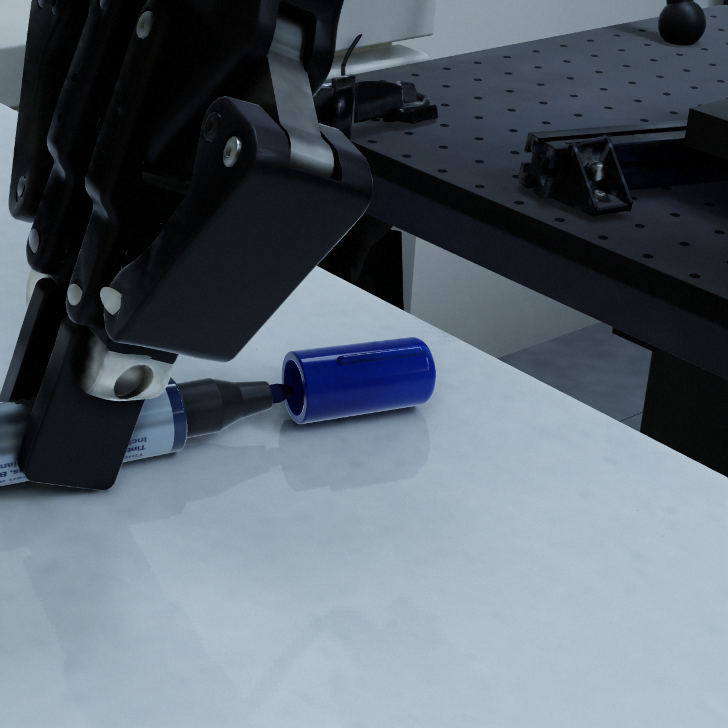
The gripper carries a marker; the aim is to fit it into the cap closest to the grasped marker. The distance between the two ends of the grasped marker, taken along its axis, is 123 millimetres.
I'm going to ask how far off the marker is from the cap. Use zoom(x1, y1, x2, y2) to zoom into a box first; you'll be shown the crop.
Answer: zoom(180, 320, 310, 450)
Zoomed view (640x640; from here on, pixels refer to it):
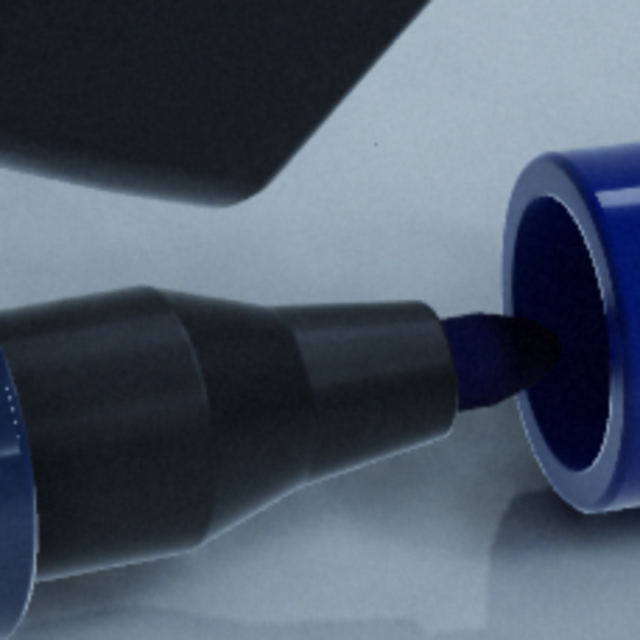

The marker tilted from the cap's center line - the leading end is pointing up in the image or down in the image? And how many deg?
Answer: 2 degrees up

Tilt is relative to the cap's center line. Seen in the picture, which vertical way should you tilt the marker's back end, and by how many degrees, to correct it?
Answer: Up, 2°

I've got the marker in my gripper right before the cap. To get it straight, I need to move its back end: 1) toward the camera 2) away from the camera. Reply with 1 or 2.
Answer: 2

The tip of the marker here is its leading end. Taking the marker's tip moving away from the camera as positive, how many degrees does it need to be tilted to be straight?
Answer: -4°

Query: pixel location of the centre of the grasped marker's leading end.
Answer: (559, 345)

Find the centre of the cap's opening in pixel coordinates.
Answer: (561, 333)

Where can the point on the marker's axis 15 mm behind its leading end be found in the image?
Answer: (277, 397)

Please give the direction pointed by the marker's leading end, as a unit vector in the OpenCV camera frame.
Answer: [0.89, -0.16, 0.44]

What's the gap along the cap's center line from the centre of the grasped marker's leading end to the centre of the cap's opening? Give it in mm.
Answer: 0.1 mm

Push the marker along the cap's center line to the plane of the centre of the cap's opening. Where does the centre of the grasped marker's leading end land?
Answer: (561, 344)
